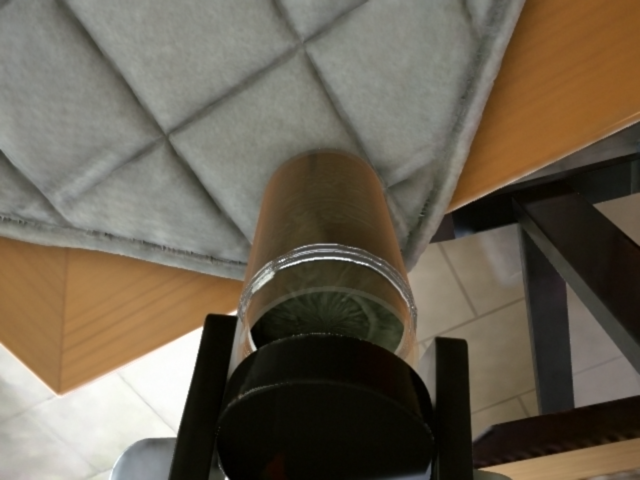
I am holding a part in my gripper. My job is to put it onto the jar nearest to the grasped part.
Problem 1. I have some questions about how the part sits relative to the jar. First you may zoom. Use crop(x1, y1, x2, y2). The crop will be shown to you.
crop(170, 90, 560, 480)
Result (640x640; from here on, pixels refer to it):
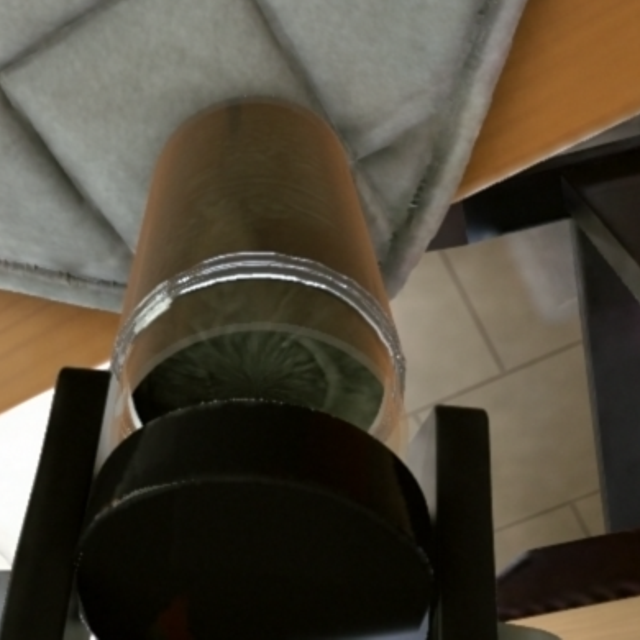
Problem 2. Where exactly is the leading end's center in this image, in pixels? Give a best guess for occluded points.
(258, 526)
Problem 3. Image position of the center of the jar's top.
(259, 447)
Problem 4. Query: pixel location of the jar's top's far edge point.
(262, 555)
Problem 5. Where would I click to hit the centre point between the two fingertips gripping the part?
(267, 398)
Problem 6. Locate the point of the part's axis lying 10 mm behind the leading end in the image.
(252, 591)
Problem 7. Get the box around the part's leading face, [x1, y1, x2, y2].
[91, 398, 429, 629]
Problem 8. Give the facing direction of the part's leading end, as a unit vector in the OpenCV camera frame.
[0.08, -0.52, 0.85]
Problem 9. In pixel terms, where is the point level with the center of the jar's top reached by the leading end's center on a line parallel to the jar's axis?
(257, 497)
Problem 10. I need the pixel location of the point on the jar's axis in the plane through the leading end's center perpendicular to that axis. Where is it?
(260, 475)
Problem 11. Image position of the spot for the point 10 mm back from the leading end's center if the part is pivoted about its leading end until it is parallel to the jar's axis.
(259, 588)
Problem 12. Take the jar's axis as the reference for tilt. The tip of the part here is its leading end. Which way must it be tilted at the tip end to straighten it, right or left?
left
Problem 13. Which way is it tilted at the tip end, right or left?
right
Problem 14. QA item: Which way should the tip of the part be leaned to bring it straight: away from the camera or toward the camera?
The tip should be leaned 3.4° away from the camera.
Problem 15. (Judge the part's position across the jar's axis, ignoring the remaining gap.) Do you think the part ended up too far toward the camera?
No
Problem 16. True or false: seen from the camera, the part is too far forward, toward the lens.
False
